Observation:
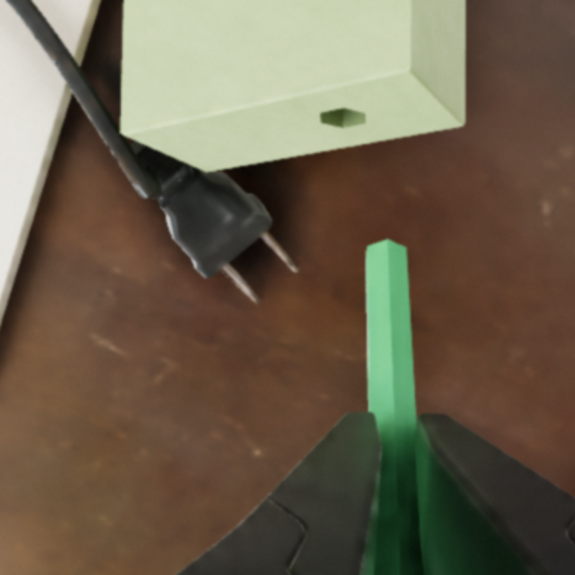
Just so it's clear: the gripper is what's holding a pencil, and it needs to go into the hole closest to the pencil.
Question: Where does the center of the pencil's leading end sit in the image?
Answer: (385, 253)
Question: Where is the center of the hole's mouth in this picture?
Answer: (343, 118)
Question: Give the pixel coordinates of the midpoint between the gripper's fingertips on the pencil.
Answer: (387, 447)
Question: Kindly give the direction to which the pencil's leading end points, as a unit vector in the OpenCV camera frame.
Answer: [0.02, -0.83, 0.55]
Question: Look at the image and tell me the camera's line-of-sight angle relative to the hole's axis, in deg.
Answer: 69°
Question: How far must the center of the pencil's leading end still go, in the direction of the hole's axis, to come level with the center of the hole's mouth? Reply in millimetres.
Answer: 20.8 mm
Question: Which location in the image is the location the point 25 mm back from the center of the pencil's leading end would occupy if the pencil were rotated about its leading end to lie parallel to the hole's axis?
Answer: (384, 395)
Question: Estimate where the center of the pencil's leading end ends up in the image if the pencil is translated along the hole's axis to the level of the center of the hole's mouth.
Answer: (386, 138)
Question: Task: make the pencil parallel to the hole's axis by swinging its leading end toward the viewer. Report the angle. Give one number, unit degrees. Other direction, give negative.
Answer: 31
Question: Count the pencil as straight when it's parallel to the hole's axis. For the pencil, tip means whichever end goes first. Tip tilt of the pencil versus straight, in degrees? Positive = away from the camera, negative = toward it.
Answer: +31°
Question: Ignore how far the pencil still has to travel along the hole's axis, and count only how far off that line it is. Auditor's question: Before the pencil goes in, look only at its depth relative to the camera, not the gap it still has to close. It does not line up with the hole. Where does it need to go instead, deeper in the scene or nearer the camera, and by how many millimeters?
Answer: Nearer the camera, 9.5 mm
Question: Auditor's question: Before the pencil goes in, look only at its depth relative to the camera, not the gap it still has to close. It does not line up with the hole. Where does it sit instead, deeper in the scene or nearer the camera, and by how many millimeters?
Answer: Deeper in the scene, 9.5 mm
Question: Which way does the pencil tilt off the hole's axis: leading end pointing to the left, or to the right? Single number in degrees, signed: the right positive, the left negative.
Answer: -1
